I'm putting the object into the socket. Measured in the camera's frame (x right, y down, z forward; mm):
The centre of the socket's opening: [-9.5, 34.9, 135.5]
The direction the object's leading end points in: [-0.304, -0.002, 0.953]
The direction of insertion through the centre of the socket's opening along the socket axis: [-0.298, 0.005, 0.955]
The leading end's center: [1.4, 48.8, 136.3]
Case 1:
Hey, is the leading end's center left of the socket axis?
No

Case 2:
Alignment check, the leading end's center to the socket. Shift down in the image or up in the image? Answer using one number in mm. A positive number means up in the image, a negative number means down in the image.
13.9

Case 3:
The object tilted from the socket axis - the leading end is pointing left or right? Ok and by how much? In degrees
0°
